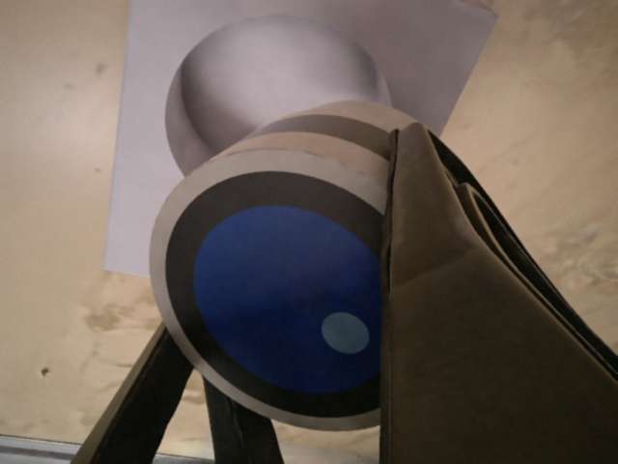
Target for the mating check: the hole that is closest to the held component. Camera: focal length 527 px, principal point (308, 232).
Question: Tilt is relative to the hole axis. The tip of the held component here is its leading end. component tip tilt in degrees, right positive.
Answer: 20
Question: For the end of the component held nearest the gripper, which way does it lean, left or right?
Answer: left
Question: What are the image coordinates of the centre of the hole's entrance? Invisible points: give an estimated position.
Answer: (280, 131)
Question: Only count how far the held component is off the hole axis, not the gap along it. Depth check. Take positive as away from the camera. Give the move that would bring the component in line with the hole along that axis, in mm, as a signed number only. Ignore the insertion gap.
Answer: -10.3
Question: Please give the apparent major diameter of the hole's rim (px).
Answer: 228 px
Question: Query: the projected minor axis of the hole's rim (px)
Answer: 210 px
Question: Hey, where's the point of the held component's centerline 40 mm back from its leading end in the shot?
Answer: (302, 287)
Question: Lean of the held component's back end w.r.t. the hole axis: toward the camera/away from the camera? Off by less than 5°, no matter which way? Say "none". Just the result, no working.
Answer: toward
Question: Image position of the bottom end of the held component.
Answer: (356, 202)
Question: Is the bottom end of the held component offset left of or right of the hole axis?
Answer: right
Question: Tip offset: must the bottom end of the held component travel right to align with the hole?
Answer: no
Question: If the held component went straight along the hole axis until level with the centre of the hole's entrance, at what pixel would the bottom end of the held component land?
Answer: (346, 157)
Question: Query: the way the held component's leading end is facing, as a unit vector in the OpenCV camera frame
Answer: [0.31, -0.42, 0.85]
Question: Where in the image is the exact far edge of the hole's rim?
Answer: (295, 223)
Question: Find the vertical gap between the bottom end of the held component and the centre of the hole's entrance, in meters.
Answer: 0.0228 m
